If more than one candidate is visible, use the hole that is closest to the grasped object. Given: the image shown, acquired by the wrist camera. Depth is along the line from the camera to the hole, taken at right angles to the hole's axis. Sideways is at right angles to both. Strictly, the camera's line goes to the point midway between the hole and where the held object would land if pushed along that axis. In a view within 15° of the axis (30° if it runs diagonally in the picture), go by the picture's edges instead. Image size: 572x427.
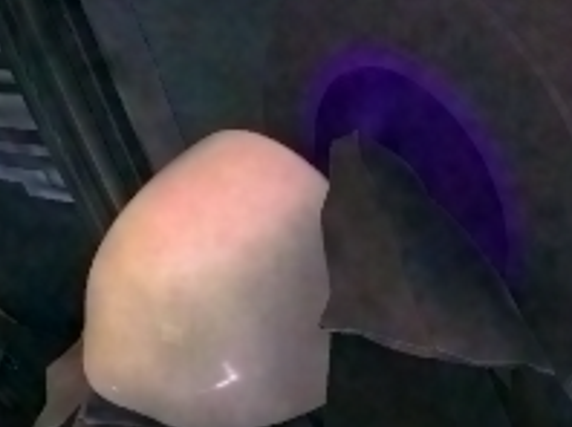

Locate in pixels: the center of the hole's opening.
(400, 200)

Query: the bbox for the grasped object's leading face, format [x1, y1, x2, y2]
[192, 126, 396, 378]

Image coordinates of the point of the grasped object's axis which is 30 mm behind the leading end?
(103, 372)

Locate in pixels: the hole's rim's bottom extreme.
(462, 324)

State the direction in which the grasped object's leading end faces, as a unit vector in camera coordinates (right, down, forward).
[0.69, -0.34, 0.64]

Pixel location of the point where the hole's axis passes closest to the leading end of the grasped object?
(297, 251)

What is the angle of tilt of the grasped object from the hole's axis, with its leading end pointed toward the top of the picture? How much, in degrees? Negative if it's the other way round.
6

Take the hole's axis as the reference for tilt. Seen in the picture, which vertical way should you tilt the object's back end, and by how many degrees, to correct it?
Up, 6°

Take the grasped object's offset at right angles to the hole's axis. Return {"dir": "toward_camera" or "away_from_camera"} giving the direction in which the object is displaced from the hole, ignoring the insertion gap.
{"dir": "away_from_camera"}

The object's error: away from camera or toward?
Away from the camera.

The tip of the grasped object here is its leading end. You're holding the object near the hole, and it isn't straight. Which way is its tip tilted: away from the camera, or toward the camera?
away
